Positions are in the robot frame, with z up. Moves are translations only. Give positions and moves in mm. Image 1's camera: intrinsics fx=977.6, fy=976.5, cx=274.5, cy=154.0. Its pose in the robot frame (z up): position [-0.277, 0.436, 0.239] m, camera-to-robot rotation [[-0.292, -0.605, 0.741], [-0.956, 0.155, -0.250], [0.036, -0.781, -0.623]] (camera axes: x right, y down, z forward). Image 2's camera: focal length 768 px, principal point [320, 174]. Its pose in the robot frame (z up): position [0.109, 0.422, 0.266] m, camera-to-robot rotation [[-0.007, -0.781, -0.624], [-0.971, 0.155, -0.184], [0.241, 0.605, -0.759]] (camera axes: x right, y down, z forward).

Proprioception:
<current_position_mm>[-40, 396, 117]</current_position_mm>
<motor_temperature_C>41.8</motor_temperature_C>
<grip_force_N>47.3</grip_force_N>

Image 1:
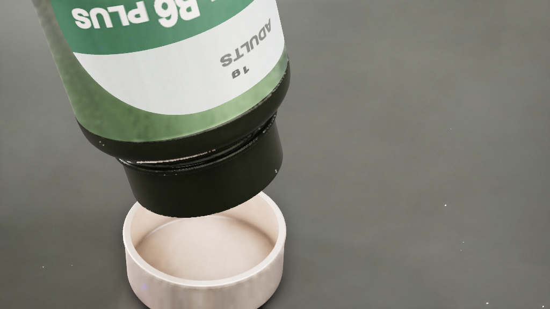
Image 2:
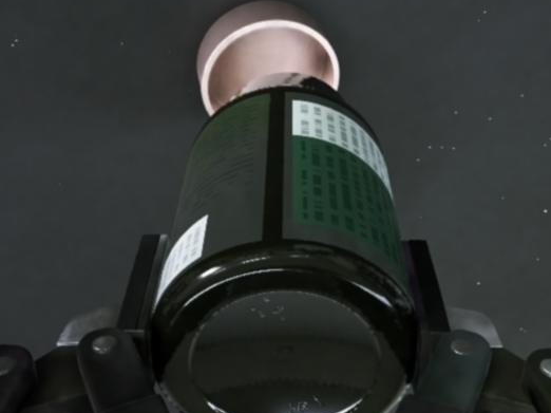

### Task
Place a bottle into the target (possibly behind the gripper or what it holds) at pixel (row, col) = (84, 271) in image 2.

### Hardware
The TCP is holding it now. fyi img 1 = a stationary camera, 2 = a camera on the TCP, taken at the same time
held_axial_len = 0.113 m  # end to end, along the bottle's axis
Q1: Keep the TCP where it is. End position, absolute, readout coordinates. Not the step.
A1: [-40, 396, 117]

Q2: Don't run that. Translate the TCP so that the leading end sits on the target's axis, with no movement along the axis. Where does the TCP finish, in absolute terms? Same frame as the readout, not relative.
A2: [-36, 396, 117]
